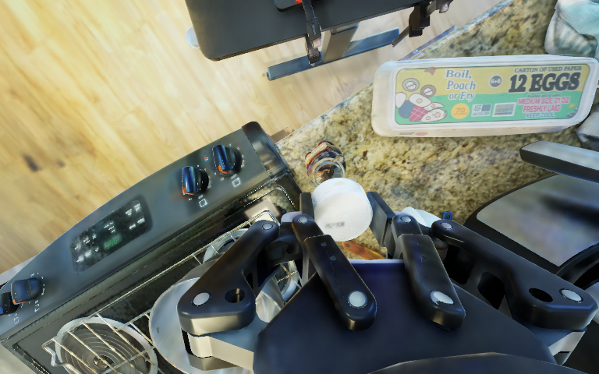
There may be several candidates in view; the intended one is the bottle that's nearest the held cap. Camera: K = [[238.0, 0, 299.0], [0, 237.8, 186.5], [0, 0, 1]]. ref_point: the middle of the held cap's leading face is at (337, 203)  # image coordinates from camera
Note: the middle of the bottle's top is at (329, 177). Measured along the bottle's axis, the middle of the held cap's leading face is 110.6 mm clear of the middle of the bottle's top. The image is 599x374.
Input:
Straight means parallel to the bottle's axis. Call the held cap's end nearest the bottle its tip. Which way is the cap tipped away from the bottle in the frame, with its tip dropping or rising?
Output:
rising

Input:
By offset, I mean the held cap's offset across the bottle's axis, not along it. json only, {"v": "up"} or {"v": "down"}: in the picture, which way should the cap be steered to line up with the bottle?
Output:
{"v": "down"}

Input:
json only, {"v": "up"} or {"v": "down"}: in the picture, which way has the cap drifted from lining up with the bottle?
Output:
{"v": "up"}
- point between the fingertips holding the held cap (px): (337, 202)
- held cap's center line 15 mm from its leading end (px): (341, 214)
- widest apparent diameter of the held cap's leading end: 57 px
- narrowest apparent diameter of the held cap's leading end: 48 px
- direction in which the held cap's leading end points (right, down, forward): [-0.02, -0.46, 0.89]
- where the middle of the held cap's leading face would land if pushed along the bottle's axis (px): (326, 169)
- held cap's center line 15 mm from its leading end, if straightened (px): (340, 210)
